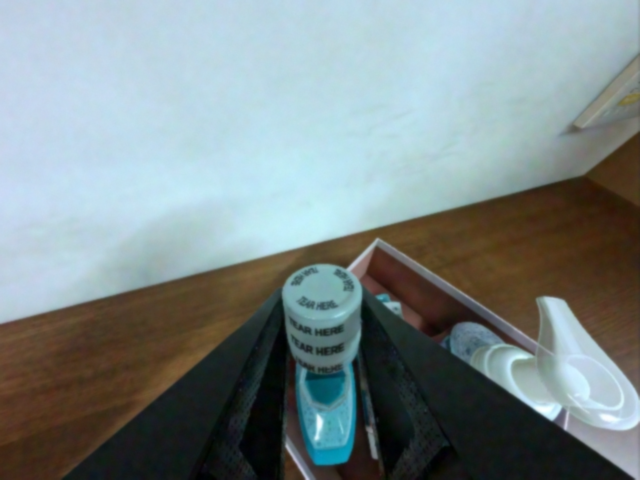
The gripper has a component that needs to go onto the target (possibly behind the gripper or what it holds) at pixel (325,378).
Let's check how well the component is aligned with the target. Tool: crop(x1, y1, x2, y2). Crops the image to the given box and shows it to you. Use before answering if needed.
crop(230, 240, 430, 440)
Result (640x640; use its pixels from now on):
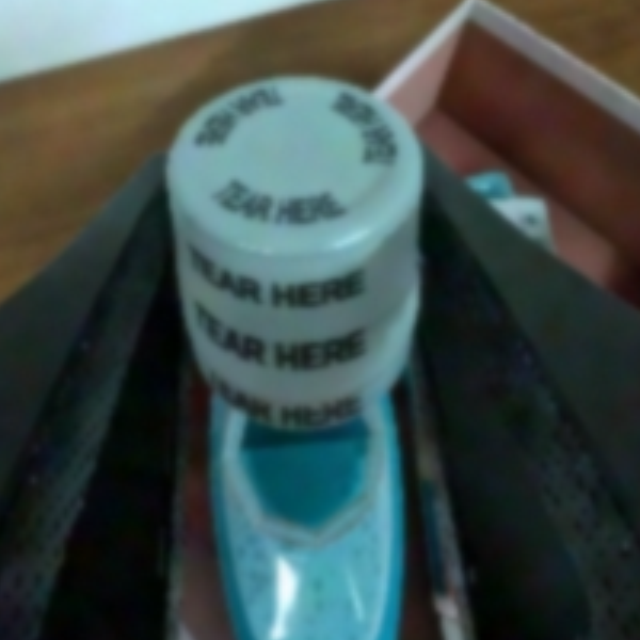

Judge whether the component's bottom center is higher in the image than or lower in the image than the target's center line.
Higher

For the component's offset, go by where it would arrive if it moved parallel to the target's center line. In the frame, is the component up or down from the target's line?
It's up from the line in the frame.

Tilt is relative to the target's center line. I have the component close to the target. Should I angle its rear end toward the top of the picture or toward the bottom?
Bottom

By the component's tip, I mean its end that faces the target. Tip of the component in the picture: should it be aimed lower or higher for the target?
higher

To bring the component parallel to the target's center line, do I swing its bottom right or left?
Left

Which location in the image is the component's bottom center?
[301, 318]

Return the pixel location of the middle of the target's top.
[305, 443]

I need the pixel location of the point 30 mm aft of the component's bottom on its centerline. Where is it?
[294, 161]

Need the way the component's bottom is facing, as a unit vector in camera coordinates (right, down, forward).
[0.04, 0.88, 0.47]

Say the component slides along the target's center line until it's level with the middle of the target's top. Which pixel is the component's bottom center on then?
[301, 340]
